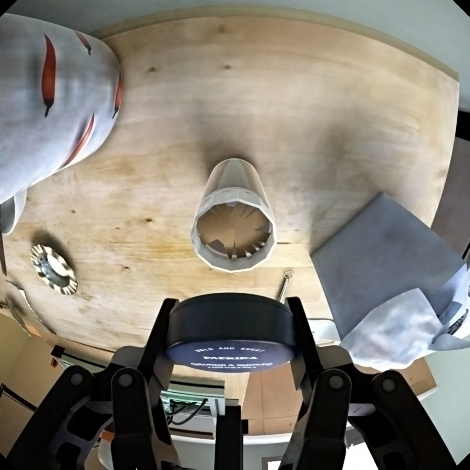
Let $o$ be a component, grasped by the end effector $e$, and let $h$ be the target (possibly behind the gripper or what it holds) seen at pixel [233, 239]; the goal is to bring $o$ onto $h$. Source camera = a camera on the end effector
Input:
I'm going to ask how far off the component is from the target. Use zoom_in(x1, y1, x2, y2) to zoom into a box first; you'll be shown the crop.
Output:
zoom_in(100, 120, 380, 400)
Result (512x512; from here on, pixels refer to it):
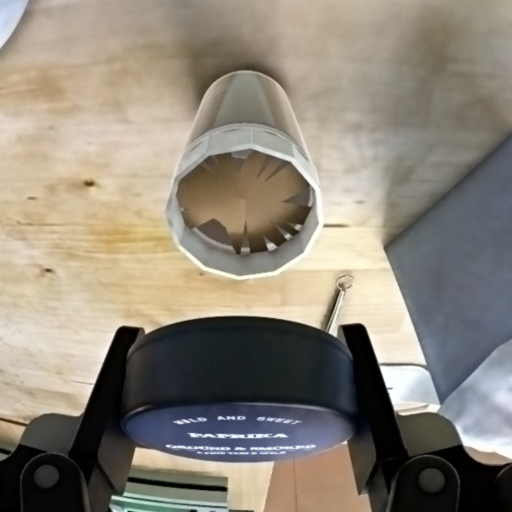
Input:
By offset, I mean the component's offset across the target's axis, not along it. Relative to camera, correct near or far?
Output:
Near
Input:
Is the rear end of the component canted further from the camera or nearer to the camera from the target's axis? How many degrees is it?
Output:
11° further
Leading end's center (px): (239, 374)
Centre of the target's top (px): (244, 218)
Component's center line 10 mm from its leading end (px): (239, 414)
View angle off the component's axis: 66°
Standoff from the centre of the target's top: 41.4 mm
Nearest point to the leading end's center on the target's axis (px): (241, 328)
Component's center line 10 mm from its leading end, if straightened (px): (238, 411)
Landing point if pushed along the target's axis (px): (242, 263)
